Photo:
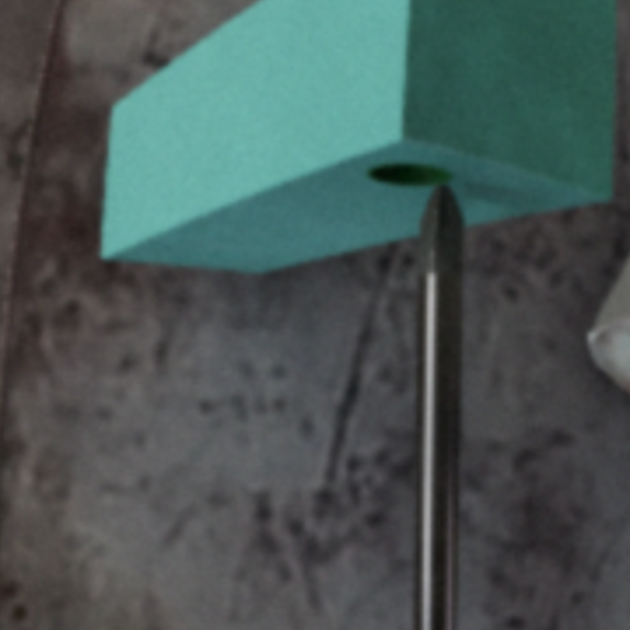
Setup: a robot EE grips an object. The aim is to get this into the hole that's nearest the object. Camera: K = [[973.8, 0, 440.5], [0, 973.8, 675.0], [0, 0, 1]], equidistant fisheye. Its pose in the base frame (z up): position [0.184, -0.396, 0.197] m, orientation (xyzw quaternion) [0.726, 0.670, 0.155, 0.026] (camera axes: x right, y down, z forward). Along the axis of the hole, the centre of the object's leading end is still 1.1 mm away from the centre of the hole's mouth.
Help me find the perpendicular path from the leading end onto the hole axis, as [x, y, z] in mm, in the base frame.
[-0.4, -4.2, -0.4]
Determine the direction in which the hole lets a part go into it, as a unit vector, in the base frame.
[-0.99, 0.10, 0.00]
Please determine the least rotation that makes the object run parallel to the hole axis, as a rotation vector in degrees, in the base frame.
[-1, -6, -3]
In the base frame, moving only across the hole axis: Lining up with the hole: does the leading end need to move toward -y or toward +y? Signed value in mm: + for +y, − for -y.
-4.2
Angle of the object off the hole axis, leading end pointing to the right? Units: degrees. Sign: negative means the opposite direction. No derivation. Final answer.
-1.7
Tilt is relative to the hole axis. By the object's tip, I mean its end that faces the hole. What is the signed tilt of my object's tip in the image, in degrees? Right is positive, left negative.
-1.7°
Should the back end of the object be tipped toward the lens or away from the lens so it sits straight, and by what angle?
Toward the lens, 6.2°
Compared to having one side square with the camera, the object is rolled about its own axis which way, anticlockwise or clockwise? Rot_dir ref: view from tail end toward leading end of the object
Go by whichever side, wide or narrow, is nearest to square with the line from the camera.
clockwise
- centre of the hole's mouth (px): (409, 175)
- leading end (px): (442, 185)
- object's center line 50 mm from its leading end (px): (436, 561)
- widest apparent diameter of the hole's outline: 80 px
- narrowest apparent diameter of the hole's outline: 20 px
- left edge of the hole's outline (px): (369, 174)
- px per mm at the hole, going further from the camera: 2.0
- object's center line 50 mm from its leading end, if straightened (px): (425, 568)
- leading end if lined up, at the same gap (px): (409, 183)
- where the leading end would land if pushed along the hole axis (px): (442, 177)
